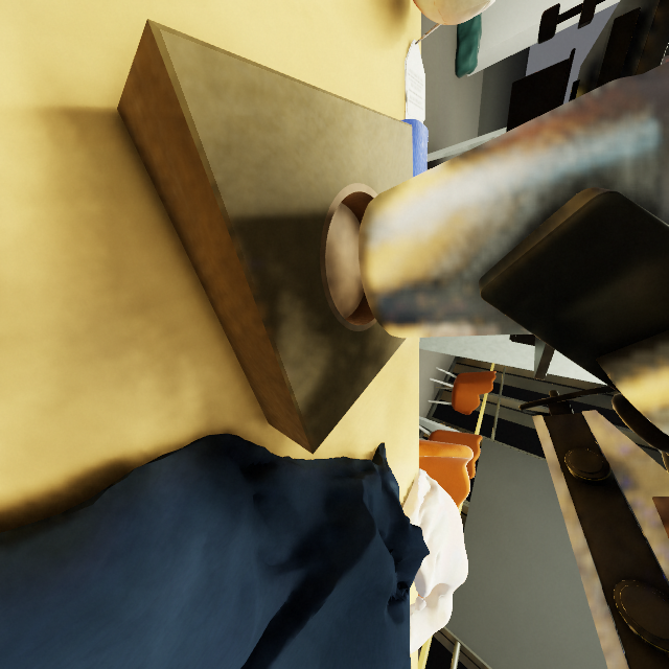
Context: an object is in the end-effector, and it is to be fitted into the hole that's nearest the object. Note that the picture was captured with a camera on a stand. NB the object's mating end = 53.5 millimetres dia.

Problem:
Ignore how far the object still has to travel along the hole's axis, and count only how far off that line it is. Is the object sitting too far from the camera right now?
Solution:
No

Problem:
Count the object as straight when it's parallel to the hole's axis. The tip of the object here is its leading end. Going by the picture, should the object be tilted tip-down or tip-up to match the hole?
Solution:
tip-up

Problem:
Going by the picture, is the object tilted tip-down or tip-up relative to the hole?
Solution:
tip-down

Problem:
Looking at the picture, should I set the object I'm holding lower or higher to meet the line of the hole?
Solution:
higher

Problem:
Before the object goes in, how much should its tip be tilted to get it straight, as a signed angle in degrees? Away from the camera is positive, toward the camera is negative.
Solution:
+6°
